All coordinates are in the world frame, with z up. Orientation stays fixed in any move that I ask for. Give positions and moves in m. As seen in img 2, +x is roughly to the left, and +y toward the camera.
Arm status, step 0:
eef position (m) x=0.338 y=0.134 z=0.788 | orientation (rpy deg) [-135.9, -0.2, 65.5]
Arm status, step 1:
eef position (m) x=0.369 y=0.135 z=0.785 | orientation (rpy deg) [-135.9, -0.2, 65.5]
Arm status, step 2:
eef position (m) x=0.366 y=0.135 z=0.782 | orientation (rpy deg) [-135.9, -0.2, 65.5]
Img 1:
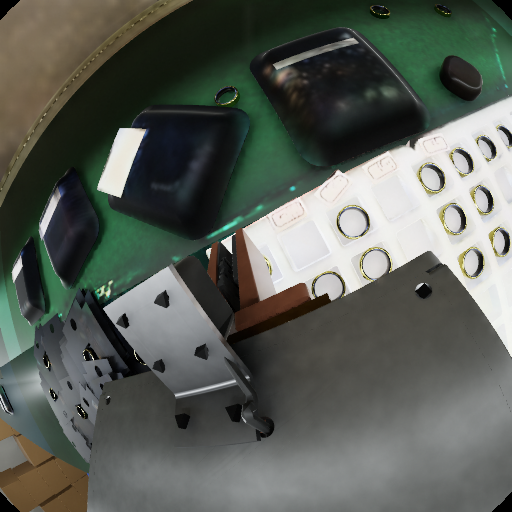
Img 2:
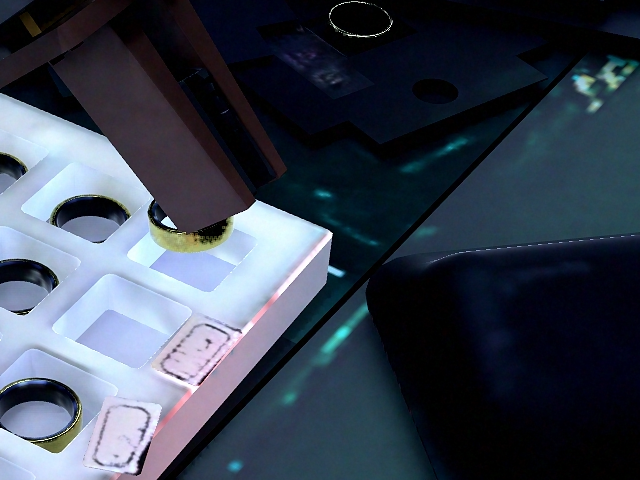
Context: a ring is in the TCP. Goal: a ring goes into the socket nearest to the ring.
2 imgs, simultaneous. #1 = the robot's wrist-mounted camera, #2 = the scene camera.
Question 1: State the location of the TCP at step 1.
x=0.369 y=0.135 z=0.785

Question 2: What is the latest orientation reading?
[-135.9, -0.2, 65.5]

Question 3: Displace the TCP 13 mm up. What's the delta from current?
x=0.000 y=0.000 z=0.013
